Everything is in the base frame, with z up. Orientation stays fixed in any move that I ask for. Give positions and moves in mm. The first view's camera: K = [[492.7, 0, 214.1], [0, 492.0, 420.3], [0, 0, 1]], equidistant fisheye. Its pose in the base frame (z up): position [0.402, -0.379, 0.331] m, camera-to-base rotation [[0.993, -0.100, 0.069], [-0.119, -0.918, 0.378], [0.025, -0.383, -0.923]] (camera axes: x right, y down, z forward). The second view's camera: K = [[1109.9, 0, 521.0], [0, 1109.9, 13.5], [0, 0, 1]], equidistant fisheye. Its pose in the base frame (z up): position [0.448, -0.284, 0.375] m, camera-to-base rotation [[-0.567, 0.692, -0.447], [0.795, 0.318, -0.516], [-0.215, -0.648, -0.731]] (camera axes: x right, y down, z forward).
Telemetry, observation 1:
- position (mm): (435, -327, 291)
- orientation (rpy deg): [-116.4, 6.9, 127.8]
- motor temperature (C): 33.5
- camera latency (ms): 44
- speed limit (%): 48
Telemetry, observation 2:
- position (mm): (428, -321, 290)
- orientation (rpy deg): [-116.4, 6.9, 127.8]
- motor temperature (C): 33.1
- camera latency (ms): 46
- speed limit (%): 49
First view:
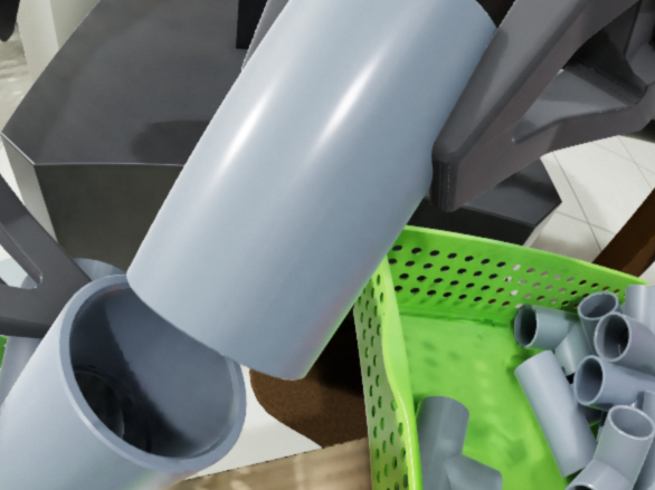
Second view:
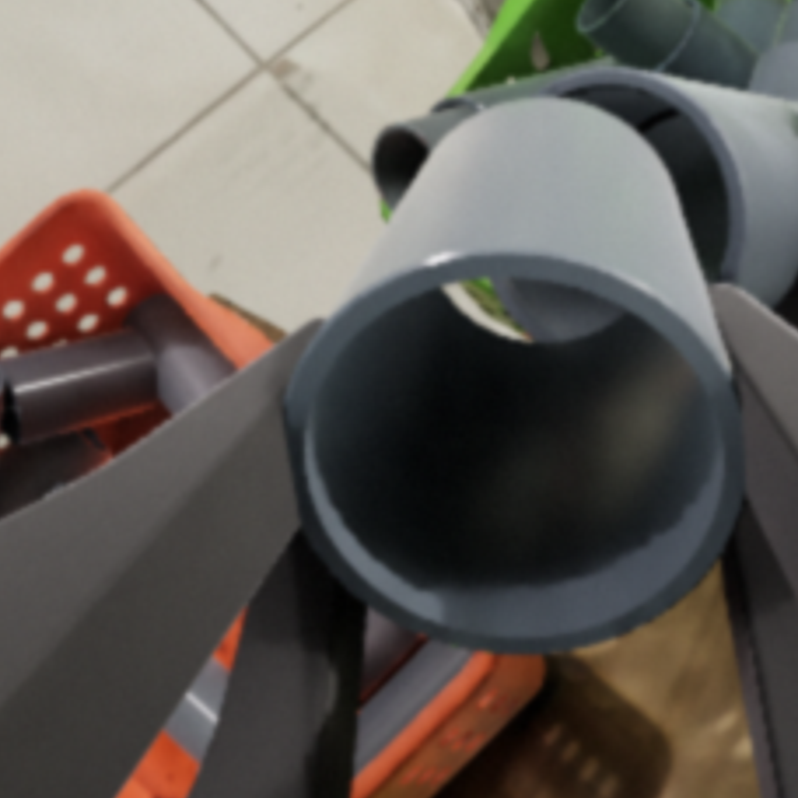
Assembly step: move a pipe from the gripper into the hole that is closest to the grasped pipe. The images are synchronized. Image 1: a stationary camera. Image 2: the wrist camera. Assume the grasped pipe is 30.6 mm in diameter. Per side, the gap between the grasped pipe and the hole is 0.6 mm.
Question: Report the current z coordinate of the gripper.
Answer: 290 mm

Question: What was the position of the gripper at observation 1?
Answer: (435, -327, 291)

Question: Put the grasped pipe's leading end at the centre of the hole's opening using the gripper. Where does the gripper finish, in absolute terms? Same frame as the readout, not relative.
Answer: (419, -321, 278)
